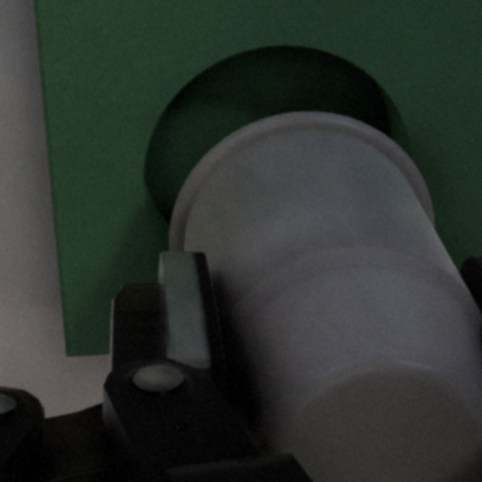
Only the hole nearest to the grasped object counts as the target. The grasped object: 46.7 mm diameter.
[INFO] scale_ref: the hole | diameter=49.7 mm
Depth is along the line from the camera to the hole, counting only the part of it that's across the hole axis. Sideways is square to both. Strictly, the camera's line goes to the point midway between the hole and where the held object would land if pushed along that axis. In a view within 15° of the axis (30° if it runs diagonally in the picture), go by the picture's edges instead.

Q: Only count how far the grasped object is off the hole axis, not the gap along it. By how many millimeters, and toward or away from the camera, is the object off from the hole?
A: 7.4 mm away from the camera.
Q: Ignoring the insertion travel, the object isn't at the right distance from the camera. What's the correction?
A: Bring it closer to the camera.
